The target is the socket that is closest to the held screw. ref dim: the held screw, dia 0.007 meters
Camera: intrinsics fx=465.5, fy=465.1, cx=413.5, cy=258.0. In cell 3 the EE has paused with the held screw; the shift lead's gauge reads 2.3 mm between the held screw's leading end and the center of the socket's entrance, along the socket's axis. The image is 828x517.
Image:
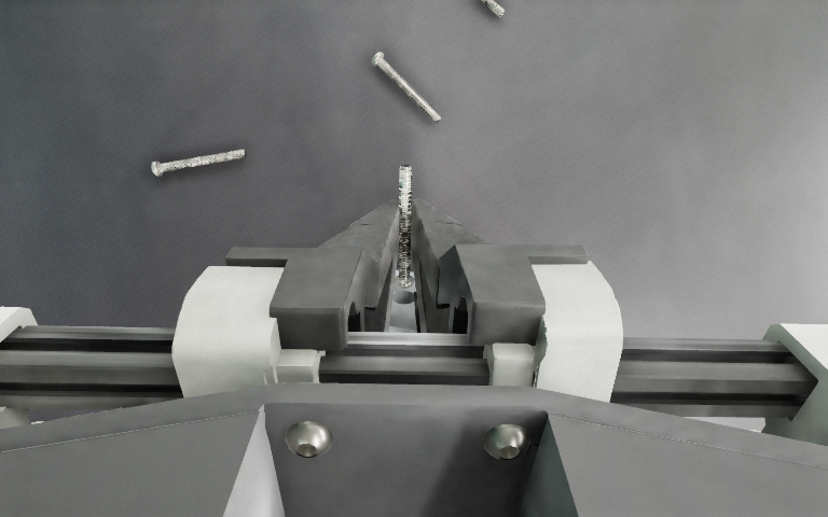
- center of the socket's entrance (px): [403, 297]
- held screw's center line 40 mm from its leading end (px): [405, 173]
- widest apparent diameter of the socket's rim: 24 px
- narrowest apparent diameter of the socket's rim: 13 px
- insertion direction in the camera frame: [-0.02, 0.88, 0.47]
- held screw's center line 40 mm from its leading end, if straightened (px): [405, 174]
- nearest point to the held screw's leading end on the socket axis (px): [404, 291]
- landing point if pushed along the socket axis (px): [404, 291]
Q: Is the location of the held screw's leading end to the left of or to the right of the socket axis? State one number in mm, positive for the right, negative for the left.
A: 0.1
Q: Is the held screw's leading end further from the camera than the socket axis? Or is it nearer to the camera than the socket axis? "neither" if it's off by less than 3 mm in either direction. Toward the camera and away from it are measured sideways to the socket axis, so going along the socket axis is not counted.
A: further
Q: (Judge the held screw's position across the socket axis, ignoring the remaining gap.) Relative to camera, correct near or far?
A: Near
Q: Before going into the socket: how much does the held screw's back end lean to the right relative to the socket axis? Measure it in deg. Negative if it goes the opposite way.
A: 0
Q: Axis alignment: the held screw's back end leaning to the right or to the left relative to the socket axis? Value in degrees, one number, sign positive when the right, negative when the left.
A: 0
